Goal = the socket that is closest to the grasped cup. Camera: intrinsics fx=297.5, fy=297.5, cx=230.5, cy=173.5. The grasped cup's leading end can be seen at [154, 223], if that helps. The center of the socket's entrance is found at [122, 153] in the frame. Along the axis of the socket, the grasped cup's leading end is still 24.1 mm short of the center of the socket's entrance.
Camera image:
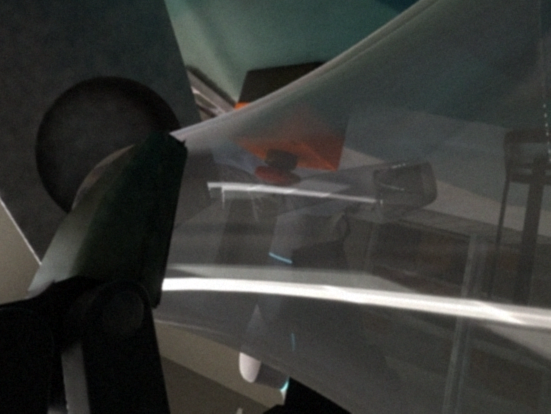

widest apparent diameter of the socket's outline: 152 px
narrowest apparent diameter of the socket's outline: 148 px
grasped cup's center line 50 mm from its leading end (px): [237, 222]
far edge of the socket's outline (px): [182, 174]
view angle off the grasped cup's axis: 32°
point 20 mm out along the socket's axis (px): [142, 155]
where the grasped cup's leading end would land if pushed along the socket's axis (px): [130, 213]
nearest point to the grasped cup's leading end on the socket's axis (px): [146, 156]
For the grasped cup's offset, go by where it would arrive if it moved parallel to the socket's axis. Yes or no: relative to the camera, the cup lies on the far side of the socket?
Yes
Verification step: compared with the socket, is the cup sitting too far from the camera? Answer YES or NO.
YES
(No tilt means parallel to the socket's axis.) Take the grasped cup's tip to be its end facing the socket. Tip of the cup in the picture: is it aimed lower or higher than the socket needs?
lower
